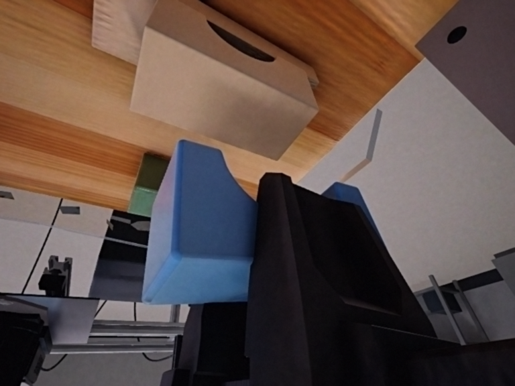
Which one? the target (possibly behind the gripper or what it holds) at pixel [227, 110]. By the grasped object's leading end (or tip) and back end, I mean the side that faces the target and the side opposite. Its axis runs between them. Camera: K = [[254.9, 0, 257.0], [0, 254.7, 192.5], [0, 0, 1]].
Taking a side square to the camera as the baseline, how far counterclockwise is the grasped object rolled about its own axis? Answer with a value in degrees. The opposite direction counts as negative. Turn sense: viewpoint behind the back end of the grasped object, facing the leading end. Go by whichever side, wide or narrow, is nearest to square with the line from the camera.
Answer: -36
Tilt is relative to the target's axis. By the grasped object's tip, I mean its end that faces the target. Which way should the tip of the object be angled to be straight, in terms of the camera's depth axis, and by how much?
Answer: Away from the camera, 2°
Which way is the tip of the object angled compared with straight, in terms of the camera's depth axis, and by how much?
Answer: Toward the camera, 2°
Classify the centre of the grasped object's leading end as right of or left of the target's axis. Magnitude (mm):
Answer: right, 9.7 mm
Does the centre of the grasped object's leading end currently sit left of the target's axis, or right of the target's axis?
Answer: right
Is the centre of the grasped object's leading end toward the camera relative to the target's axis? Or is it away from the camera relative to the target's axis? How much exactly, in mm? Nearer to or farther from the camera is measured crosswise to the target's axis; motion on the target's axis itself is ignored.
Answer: away, 11.0 mm
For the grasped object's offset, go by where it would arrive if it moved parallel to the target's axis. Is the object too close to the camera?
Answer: No.
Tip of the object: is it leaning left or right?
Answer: Left.
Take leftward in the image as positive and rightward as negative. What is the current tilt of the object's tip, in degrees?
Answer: 4°
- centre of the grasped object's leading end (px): (261, 194)
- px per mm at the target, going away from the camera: 2.4
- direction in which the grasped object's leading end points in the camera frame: [-0.15, -0.81, 0.57]
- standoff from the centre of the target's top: 29.8 mm
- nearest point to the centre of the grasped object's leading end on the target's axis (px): (227, 173)
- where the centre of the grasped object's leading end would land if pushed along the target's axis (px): (255, 134)
